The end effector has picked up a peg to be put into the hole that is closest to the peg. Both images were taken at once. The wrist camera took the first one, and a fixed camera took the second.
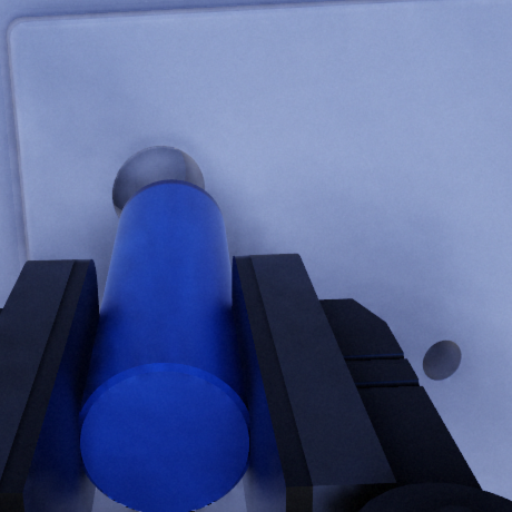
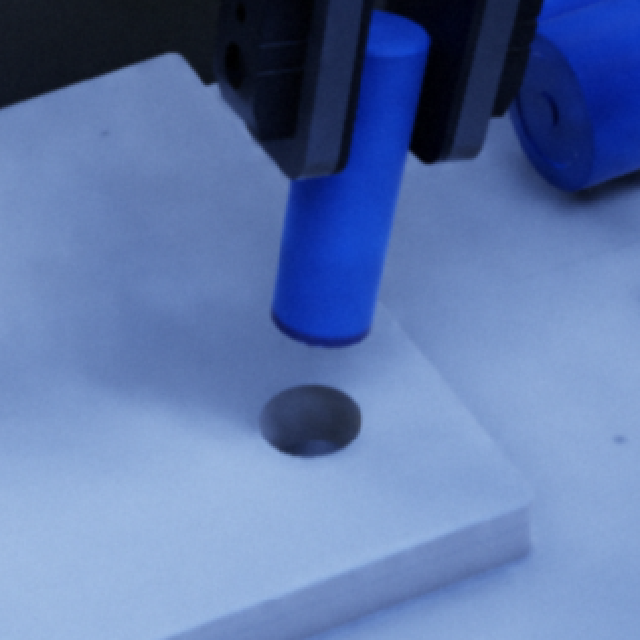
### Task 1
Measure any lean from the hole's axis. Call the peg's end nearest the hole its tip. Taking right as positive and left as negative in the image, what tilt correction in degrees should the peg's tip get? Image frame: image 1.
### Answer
-14°
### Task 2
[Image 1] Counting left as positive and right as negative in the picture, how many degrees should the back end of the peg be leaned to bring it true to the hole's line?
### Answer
-14°
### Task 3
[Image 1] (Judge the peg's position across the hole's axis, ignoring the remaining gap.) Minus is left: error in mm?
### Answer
-2.9 mm
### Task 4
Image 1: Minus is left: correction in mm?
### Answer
2.9 mm
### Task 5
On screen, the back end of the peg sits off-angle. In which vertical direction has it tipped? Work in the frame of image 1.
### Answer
Down
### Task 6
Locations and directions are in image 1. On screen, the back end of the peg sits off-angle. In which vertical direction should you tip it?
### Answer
Up
